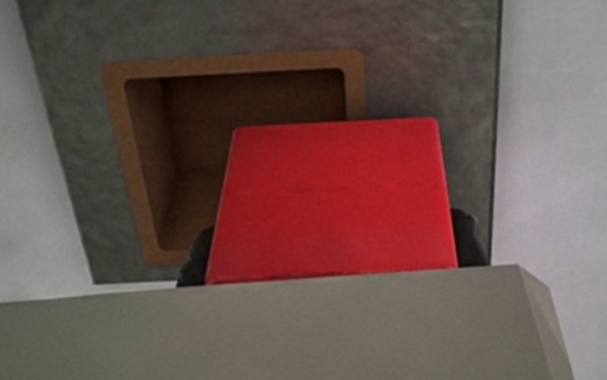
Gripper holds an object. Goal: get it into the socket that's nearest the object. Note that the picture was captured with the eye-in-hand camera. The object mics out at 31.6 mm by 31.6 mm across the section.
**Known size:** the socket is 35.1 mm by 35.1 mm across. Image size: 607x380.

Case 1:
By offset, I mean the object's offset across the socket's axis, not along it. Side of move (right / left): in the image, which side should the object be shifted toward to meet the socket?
Left
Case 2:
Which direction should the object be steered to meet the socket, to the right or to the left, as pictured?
It should be steered to the left.
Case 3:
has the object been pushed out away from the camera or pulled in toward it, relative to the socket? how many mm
pushed out away from the camera, 1 mm
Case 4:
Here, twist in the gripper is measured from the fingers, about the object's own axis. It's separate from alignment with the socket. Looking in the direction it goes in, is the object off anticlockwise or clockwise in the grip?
clockwise
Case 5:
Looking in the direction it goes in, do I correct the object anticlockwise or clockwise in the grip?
anticlockwise
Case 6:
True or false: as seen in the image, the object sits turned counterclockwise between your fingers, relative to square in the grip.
False
